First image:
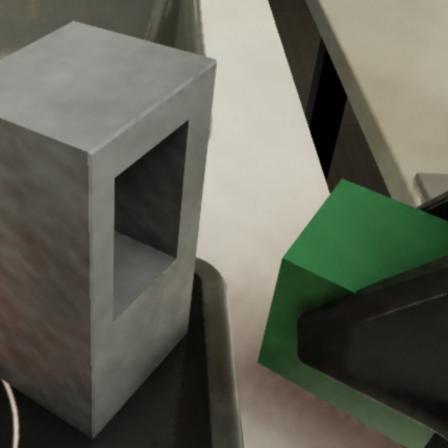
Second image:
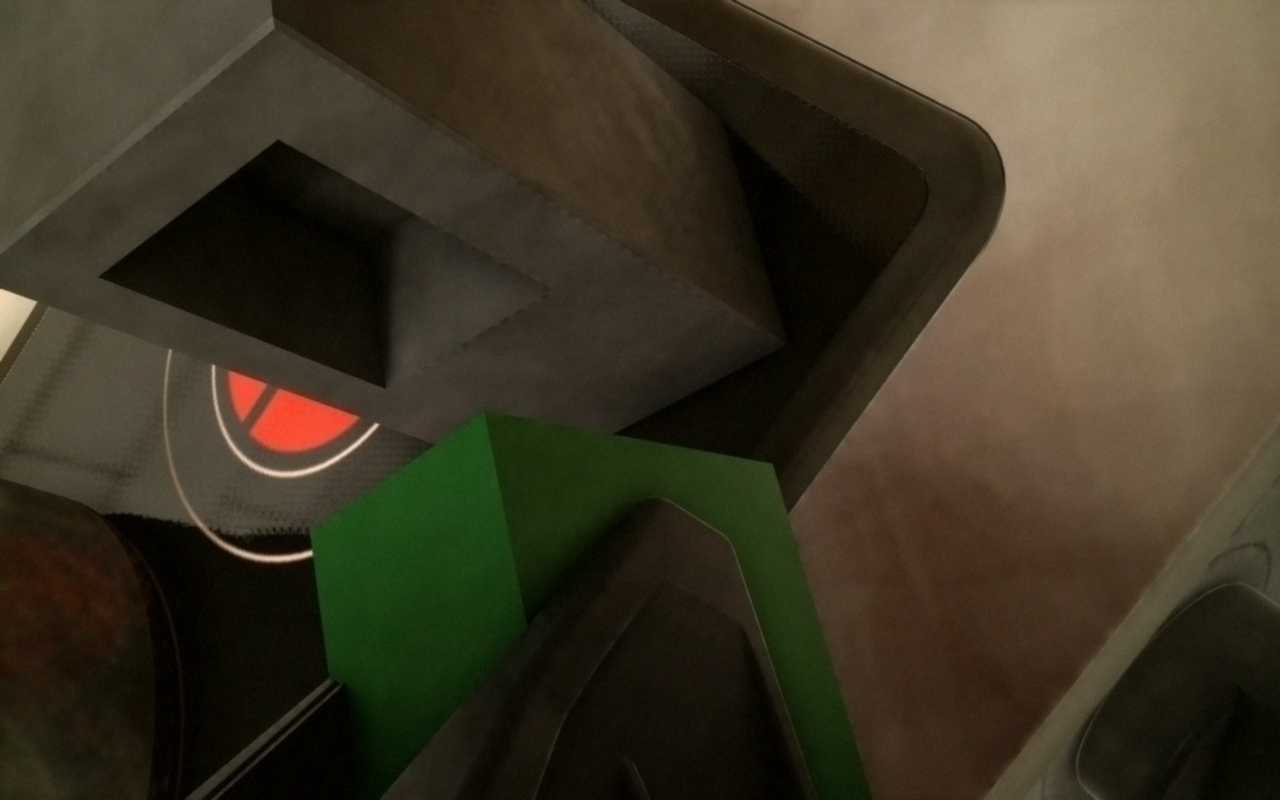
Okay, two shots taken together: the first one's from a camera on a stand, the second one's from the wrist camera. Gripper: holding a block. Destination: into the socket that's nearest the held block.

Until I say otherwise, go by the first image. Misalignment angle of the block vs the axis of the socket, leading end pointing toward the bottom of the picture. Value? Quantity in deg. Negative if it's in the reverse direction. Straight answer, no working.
-3
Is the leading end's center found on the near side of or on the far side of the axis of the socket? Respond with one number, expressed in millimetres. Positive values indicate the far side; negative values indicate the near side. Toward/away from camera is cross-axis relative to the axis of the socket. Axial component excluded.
+18.4
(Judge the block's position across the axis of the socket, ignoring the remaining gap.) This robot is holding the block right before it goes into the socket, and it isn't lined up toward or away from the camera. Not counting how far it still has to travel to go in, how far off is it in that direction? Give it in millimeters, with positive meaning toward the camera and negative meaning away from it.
-18.4 mm
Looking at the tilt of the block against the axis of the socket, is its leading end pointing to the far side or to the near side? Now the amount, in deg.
2° to the near side
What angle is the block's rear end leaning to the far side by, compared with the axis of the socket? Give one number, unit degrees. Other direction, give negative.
+2
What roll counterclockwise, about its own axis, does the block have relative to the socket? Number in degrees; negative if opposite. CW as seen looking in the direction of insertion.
+9
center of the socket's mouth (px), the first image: (149, 223)
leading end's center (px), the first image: (297, 275)
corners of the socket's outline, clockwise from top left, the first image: (114, 178), (188, 119), (176, 258), (112, 322)
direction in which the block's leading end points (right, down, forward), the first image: [-0.77, -0.42, 0.48]
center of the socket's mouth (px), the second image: (340, 283)
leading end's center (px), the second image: (552, 496)
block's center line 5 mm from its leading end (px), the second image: (563, 543)
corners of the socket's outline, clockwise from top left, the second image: (97, 277), (278, 139), (553, 289), (386, 389)
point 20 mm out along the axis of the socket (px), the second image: (357, 446)
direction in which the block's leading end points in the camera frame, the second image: [-0.23, -0.89, 0.40]
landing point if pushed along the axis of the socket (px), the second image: (509, 254)
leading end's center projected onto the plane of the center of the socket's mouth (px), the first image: (182, 226)
